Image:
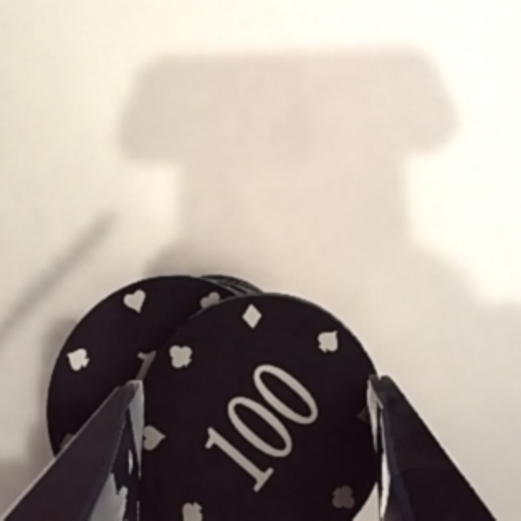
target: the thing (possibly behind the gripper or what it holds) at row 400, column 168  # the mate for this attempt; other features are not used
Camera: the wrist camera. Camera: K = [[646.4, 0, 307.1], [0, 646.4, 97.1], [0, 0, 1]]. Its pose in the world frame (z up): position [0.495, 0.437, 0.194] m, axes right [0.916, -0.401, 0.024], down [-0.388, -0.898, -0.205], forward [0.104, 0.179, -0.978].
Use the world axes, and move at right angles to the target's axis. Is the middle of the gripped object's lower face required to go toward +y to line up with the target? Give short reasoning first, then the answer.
Move to the right ≈ -15.0 mm, along [0.92, -0.40, 0.00]
Move toward the bottom of the picture ≈ -2.2 mm, along [-0.40, -0.92, 0.00]
y: -15.0 × -0.4 + -2.2 × -0.92 = 8.0 mm
Answer: Yes
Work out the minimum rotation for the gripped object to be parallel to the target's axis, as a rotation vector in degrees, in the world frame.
[-5, 3, 0]
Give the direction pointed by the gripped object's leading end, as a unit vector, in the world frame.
[0.05, 0.08, -1.00]
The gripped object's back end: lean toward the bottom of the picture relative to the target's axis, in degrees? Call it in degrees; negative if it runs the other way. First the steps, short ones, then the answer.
Leading end at (262, 418)
10 mm back along its center line: (258, 445)
If it were straight, that would be at (259, 438)
The difference has a component of 7.3 px toward the bottom of the picture
At about 7.74 px/mm, that's 7.3 / 7.74 = 0.9 mm
Its back end leans asin(0.9 / 10) = 5° that way, so its leading end points toward the top of the picture
Answer: +5
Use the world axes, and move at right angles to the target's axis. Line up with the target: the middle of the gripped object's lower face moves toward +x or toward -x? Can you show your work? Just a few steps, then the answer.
Move to the right ≈ -15.0 mm, along [0.92, -0.40, 0.00]
Move toward the bottom of the picture ≈ -2.2 mm, along [-0.40, -0.92, 0.00]
x: -15.0 × 0.92 + -2.2 × -0.4 = -12.9 mm
Answer: -x
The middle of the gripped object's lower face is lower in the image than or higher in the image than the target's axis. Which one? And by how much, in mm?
Lower, 2.2 mm
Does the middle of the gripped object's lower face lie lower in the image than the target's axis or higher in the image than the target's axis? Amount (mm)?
Lower, 2.2 mm
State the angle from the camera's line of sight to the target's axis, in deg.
16 degrees
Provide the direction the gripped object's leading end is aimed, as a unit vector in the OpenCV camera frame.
[-0.01, 0.11, 0.99]
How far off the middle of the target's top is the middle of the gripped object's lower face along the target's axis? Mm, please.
2.0 mm
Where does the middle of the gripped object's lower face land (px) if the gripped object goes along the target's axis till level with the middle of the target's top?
(262, 415)
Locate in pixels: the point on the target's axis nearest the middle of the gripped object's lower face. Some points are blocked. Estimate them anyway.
(166, 404)
